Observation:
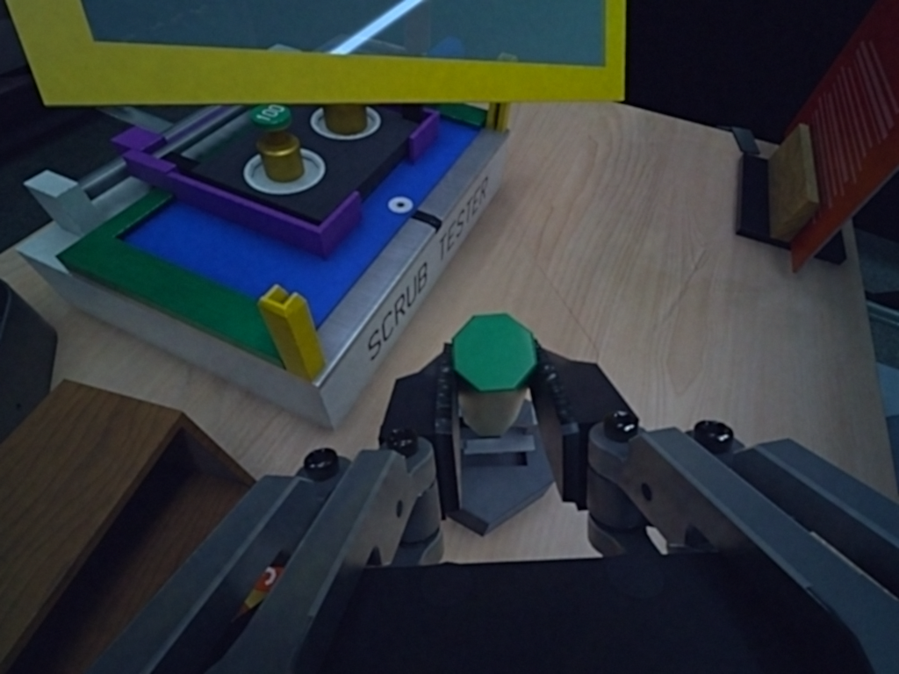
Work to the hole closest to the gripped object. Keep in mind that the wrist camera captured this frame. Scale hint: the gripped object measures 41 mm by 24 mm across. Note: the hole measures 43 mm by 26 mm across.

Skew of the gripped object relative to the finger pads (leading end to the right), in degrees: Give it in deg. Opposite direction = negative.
0.1

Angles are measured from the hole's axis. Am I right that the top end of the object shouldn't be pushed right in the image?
No

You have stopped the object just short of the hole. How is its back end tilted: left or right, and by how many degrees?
Left, 2.1°

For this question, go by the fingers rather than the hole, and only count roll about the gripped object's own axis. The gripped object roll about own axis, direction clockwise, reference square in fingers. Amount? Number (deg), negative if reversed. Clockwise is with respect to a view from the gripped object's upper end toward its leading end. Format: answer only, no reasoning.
0.6

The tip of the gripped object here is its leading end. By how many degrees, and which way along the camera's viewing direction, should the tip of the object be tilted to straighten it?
16.9° toward the camera

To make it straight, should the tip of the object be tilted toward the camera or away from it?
The tip should be tilted 16.9° toward the camera.

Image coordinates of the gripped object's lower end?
[489, 428]

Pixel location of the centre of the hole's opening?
[483, 441]

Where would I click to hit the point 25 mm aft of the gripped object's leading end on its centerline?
[489, 418]

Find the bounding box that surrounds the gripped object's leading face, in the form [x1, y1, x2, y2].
[445, 400, 534, 456]

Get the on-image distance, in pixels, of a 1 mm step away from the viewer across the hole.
1.8

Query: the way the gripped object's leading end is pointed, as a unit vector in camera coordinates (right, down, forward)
[0.07, 0.36, 0.93]

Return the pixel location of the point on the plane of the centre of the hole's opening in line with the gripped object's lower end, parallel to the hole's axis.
[484, 442]

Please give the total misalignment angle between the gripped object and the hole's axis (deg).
17.0
